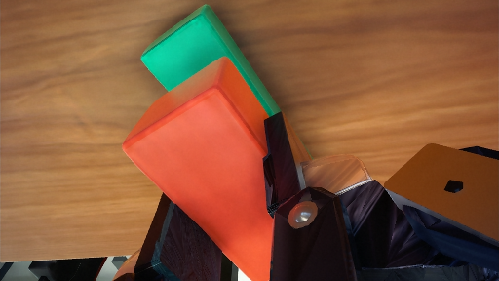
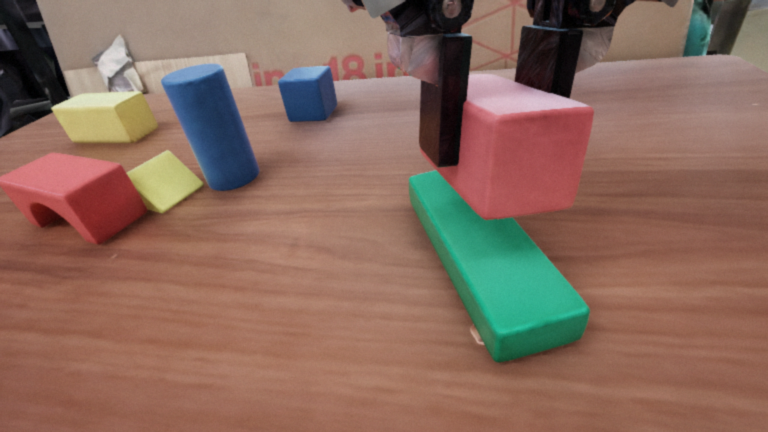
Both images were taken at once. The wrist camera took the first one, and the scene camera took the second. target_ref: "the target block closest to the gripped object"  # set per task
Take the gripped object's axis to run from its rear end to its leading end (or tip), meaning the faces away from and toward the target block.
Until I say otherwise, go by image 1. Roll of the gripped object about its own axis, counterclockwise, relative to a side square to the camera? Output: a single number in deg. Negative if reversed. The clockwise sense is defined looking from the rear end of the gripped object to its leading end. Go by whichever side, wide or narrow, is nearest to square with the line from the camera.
36
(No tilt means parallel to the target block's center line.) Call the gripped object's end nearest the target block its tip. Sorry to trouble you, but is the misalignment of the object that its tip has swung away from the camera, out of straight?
Yes
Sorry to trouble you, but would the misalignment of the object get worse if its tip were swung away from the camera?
Yes
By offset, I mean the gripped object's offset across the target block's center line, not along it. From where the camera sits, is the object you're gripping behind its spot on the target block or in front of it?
In front
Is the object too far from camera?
No
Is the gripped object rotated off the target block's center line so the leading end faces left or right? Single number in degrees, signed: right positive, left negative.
-1
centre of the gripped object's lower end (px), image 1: (242, 149)
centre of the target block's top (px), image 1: (243, 131)
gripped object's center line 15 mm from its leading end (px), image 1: (241, 174)
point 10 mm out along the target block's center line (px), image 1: (242, 147)
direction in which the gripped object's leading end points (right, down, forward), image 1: [0.00, -0.48, 0.88]
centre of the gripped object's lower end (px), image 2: (483, 177)
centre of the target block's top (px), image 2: (478, 226)
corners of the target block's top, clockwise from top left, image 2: (406, 175), (466, 161), (595, 309), (498, 336)
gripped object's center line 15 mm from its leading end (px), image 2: (487, 135)
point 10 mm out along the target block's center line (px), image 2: (478, 204)
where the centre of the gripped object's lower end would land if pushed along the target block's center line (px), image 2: (482, 217)
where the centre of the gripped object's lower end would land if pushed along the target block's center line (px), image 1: (245, 120)
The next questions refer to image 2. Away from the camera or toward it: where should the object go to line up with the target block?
Toward it
